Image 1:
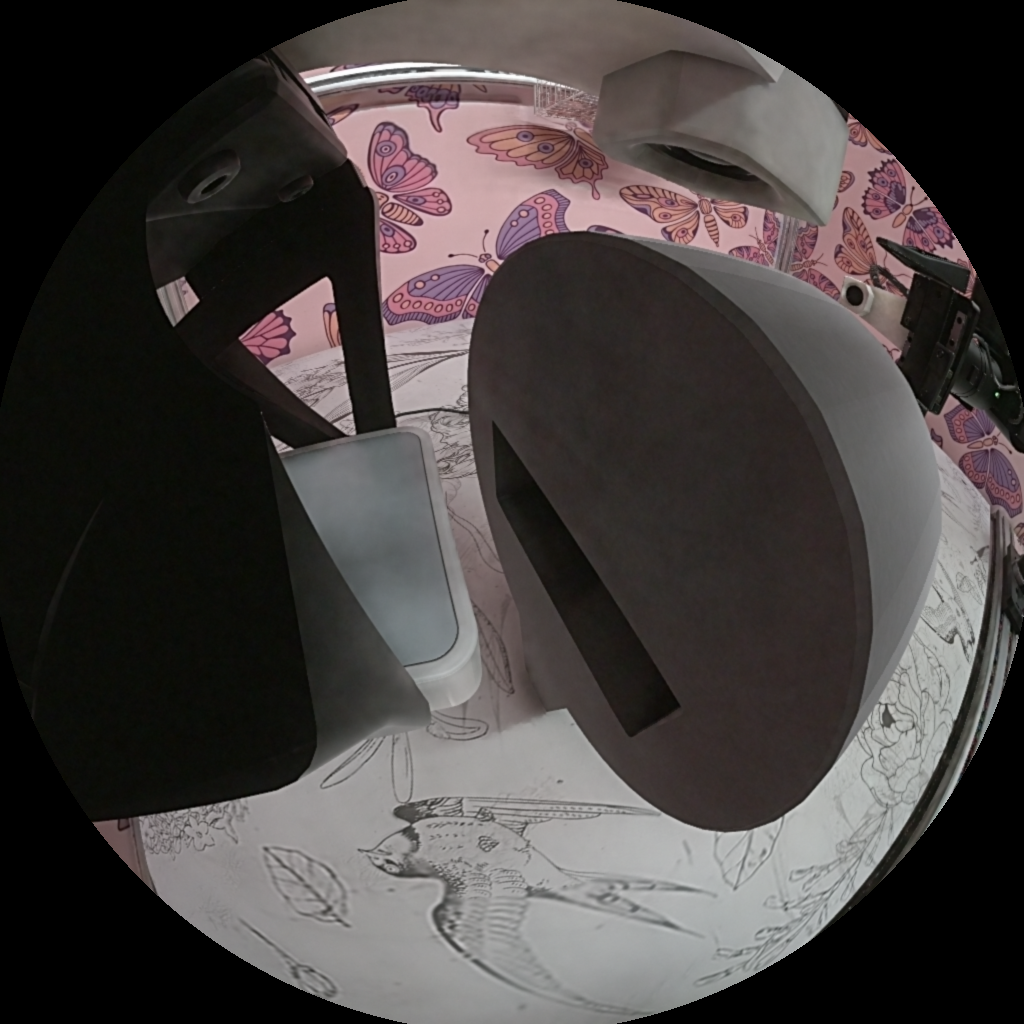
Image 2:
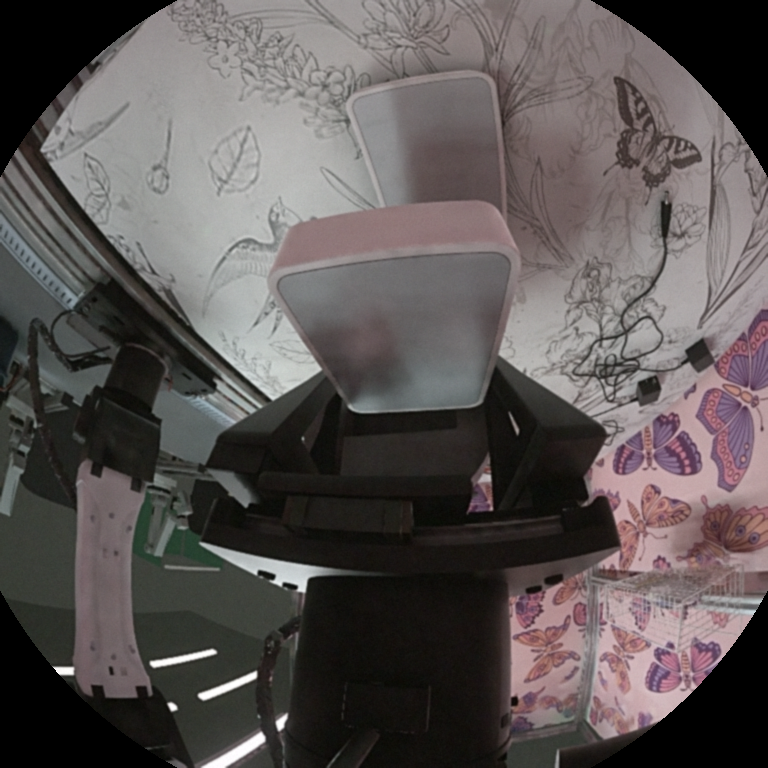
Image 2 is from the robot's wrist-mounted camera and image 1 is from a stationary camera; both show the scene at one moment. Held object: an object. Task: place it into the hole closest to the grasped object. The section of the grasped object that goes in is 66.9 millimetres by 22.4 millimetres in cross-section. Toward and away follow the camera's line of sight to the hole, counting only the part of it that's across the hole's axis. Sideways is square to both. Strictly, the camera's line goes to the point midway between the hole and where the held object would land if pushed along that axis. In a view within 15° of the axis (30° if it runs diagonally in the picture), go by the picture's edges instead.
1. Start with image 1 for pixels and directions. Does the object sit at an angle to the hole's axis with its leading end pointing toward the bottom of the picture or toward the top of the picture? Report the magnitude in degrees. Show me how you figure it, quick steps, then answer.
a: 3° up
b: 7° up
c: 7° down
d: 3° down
Leading end at (451, 541)
20 mm back along its center line: (364, 558)
If it were straight, that would be at (367, 568)
The difference has a component of 10.4 px toward the top of the picture
At about 4.52 px/mm, that's 10.4 / 4.52 = 2.3 mm
Its rear end leans asin(2.3 / 20) = 7° that way, so its leading end points toward the bottom of the picture
So: c
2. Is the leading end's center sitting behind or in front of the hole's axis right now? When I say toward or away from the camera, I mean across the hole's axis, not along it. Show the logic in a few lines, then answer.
Image 1: leading end at (451, 541), hole at (557, 569)
Image 2: leading end at (416, 391), hole at (393, 411)
Let g be the gap along the axis, d the offset away from image 1's camera, and s the offset downward in image 1
s ≈ -12.9 mm
In image 1 it looks 19.7 mm out along the axis: 0.95 g + 0.32 d + 0.03 s = 19.7
In image 2 it looks 15.5 mm across the axis (right is positive): 0.89 d - 0.46 s = 15.5
Solving: g = 17.5 mm, d = 10.7 mm
So: behind
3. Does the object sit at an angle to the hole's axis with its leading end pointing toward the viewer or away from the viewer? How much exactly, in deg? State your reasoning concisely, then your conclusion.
If it were straight, the object would be seen about 86° from end-on
It's seen about 87° from end-on
Its rear end leans 87 - 86 = 1° away from the viewer, so its leading end points toward the viewer
So: 1° toward
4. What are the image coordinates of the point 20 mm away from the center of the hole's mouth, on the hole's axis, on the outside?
(463, 603)
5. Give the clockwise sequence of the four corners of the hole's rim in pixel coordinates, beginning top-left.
(492, 418), (685, 713), (628, 739), (496, 499)
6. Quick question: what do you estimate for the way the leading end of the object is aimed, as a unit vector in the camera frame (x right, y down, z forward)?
[0.96, -0.18, 0.22]
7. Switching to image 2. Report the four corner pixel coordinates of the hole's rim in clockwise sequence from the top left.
(338, 396), (453, 383), (457, 428), (333, 437)
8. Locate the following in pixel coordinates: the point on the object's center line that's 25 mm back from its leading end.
(412, 368)
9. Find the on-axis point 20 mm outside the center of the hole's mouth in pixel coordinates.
(383, 396)
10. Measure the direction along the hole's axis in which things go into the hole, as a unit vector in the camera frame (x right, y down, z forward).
[0.27, 0.48, 0.84]
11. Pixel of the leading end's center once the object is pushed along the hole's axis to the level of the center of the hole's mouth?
(421, 405)
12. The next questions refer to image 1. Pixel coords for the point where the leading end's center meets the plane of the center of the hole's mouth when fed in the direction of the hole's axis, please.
(524, 518)
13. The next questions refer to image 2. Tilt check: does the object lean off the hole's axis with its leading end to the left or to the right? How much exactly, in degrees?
4° left
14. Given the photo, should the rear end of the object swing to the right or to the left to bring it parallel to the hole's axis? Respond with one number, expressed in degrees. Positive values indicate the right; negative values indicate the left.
-4
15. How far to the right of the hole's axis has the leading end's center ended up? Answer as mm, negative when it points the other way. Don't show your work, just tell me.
+16.1
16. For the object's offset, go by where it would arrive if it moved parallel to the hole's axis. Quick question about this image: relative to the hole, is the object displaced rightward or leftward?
It's displaced rightward.
